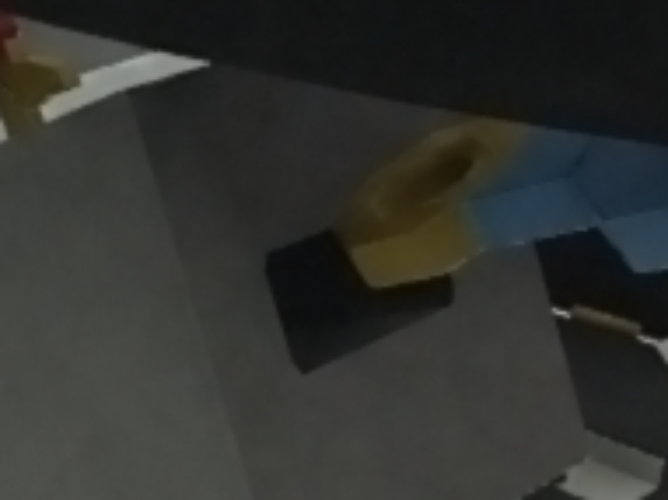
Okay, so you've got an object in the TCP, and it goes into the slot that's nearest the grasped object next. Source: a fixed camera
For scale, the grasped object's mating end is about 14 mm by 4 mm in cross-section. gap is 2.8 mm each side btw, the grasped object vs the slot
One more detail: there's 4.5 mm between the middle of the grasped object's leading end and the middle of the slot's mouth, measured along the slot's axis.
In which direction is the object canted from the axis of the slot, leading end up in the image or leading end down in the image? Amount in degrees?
Down, 1°
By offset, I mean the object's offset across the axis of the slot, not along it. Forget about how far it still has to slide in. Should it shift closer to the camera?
No
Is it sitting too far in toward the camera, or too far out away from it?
Too far in toward the camera
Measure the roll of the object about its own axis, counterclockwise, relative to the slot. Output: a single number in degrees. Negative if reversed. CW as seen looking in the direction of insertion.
+23
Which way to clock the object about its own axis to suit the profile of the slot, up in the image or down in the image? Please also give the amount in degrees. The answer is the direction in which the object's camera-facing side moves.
Up, 23°
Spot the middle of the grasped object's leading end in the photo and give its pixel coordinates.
(361, 220)
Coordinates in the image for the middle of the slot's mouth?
(364, 280)
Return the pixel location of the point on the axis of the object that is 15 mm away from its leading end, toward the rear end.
(543, 172)
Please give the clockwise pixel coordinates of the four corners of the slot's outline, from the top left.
(260, 256), (426, 189), (457, 301), (297, 378)
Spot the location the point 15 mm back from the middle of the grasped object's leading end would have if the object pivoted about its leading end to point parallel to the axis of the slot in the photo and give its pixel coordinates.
(544, 176)
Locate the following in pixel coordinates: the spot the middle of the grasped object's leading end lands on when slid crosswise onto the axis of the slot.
(411, 271)
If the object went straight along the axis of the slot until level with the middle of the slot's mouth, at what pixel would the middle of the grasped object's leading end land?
(315, 231)
